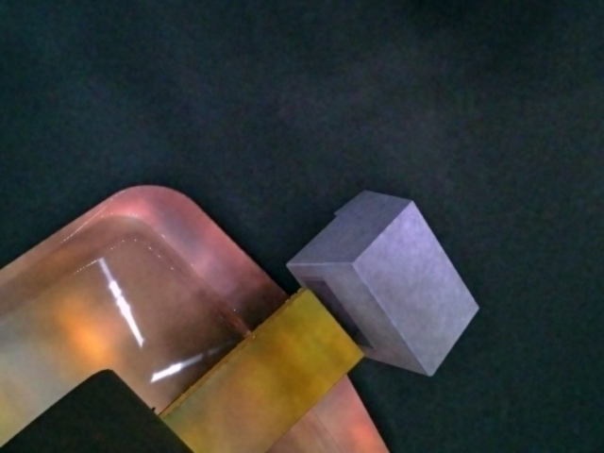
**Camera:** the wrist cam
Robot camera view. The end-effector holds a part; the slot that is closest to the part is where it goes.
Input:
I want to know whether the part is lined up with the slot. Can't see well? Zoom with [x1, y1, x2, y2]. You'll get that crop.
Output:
[160, 183, 430, 453]
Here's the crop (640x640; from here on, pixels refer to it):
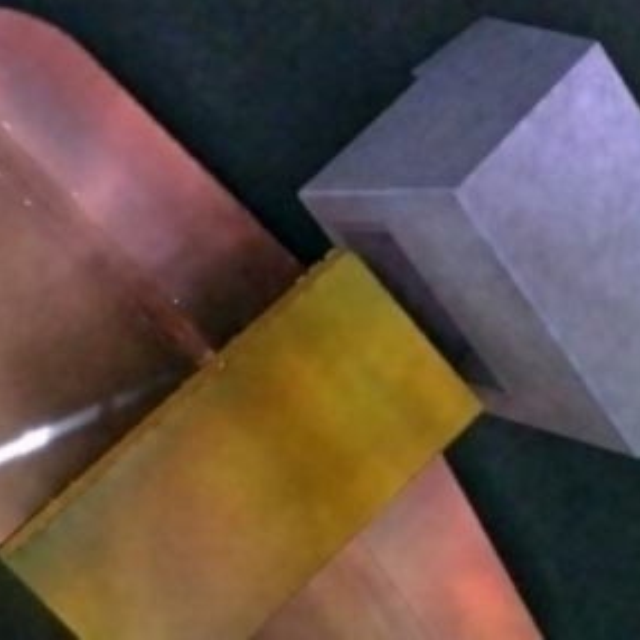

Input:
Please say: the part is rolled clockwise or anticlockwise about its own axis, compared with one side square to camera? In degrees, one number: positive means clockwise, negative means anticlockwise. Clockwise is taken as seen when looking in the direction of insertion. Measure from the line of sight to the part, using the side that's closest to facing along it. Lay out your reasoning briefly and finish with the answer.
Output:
Across its leading end, its midline runs from (342,247) to (471,400)
Square to the camera, that would run from (340,249) to (477,402)
So it's rolled about 14° clockwise
=> 14

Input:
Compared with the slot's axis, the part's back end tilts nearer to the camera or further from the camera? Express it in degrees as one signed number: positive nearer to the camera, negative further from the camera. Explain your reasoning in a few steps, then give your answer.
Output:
If it were straight, the part would be seen about 70° from end-on
It's seen about 83° from end-on
Its back end leans 83 - 70 = 13° further from the camera, so its leading end points nearer to the camera
=> -13

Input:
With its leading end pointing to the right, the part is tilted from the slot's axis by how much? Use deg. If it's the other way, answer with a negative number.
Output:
5

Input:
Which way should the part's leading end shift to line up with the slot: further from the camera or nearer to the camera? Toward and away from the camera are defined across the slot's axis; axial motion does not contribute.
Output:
Further

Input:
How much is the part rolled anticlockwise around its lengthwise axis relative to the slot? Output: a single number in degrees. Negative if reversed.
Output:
13

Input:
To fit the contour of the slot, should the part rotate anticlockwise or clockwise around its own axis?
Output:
Clockwise
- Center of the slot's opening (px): (418,309)
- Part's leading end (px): (407,323)
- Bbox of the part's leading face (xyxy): [334, 246, 486, 408]
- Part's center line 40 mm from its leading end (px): (148,565)
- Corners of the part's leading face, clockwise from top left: (334,246), (351,248), (486,408), (457,392)
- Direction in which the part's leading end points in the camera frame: [0.75, -0.63, 0.21]
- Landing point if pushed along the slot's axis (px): (424,305)
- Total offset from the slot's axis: 2.3 mm
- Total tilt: 14 degrees
